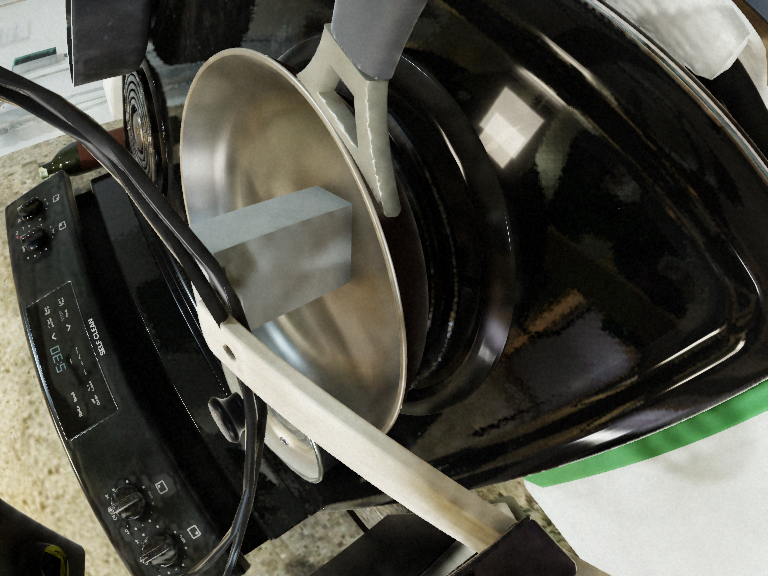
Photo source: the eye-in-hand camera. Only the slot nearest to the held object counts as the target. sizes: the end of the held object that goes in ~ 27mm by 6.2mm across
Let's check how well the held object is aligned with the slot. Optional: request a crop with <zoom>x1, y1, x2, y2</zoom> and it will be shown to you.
<zoom>90, 200, 430, 540</zoom>
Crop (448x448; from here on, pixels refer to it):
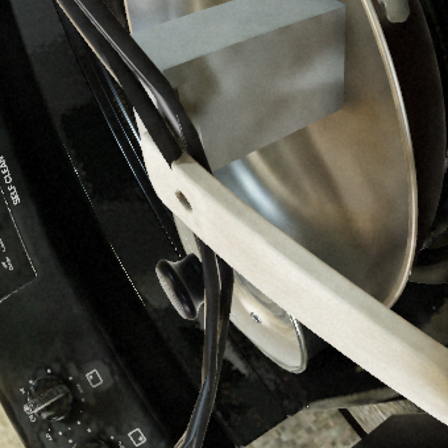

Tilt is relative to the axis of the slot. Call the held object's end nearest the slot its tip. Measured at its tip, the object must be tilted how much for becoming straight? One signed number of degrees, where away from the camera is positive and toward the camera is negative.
+6.8°

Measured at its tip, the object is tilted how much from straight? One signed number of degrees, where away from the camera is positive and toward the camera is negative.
-6.8°

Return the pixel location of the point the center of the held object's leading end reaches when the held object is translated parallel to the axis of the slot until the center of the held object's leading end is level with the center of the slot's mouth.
(149, 155)

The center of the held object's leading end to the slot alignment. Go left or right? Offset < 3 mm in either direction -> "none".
Right

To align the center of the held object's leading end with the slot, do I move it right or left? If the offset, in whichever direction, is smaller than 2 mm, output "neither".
Right

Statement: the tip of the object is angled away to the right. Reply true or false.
false

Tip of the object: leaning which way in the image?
Left

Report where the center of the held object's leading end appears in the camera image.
(151, 157)

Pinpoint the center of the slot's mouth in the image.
(187, 124)

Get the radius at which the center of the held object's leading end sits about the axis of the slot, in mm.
15.1 mm
